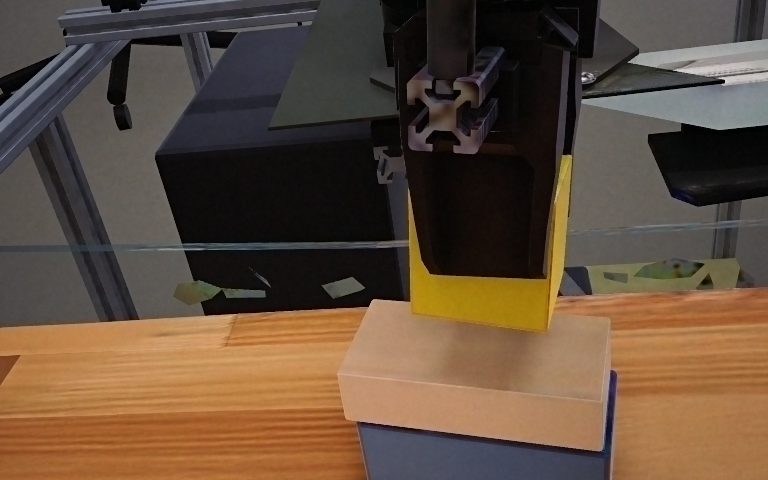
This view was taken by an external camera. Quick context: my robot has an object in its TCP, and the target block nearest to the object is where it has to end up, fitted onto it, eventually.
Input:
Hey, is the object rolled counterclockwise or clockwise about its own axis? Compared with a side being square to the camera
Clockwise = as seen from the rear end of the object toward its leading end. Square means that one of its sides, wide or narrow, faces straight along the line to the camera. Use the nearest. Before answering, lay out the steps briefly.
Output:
Across its leading end, its midline runs from (426, 286) to (555, 302)
Square to the camera, that would run from (424, 291) to (556, 297)
So it's rolled about 10° clockwise
Answer: Clockwise
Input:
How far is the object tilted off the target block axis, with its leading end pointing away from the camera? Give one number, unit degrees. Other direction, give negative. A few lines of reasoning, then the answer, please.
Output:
If it were straight, the object would be seen about 53° from end-on
It's seen about 61° from end-on
Its rear end leans 61 - 53 = 8° away from the camera, so its leading end points toward the camera
Answer: -8
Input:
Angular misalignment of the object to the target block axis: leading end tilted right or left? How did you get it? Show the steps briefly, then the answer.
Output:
Leading end at (489, 294)
10 mm back along its center line: (491, 254)
If it were straight, that would be at (487, 257)
The difference has a component of 4.5 px right
At about 4.65 px/mm, that's 4.5 / 4.65 = 1.0 mm
Its rear end leans asin(1.0 / 10) = 6° that way, so its leading end points left
Answer: Left
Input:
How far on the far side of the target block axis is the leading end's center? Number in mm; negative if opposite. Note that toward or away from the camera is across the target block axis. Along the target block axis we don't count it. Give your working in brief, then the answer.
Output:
Leading end at (489, 294), target block at (474, 344)
Gap along the axis ≈ 15.4 mm
Pushed straight on, it lands at (493, 346)
Its miss has a component of 3.9 px toward the camera
Scale that way ≈ 2.82 px/mm
Offset = 3.9 / 2.82 = 1.4 mm
Answer: -1.4
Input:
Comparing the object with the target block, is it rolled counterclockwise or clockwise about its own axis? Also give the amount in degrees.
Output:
Clockwise, 1 degree
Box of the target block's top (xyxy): [334, 297, 611, 402]
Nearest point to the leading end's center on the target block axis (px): (470, 292)
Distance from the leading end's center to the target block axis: 4.6 mm
